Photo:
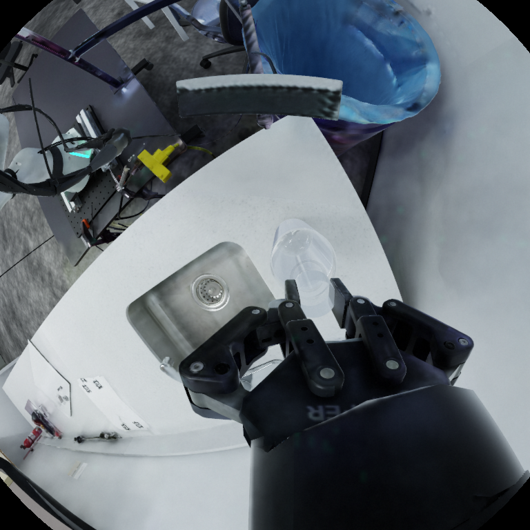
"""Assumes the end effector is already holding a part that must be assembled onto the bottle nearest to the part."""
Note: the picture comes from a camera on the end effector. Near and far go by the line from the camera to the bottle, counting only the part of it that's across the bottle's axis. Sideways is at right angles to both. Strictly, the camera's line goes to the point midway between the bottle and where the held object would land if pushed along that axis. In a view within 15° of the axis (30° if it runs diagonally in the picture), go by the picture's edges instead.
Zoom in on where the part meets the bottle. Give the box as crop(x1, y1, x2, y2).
crop(260, 220, 360, 320)
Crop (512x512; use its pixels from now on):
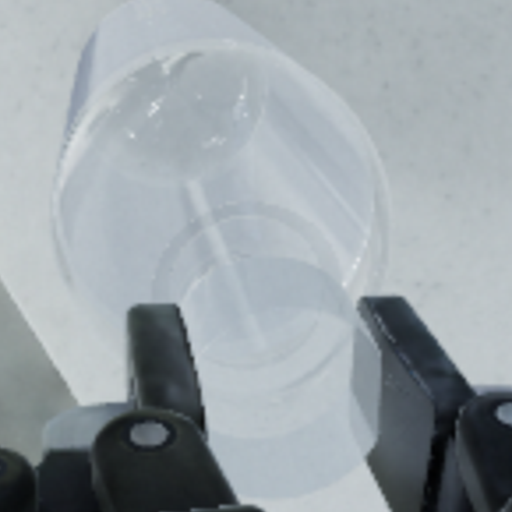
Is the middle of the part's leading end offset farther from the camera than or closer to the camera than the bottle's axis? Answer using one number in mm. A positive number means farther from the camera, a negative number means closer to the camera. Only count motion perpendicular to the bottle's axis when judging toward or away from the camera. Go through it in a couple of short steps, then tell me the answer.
Leading end at (263, 350), bottle at (249, 299)
Gap along the axis ≈ 28.6 mm
Pushed straight on, it lands at (242, 290)
Its miss has a component of 9.9 px closer to the camera
Scale that way ≈ 5.61 px/mm
Offset = 9.9 / 5.61 = 1.8 mm
So: -1.8
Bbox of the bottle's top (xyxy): [151, 203, 344, 389]
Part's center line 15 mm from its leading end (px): (281, 399)
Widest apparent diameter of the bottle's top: 195 px
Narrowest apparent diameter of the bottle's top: 184 px
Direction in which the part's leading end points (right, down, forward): [0.02, -0.35, 0.94]
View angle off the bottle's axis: 19°
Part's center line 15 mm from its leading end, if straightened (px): (276, 389)
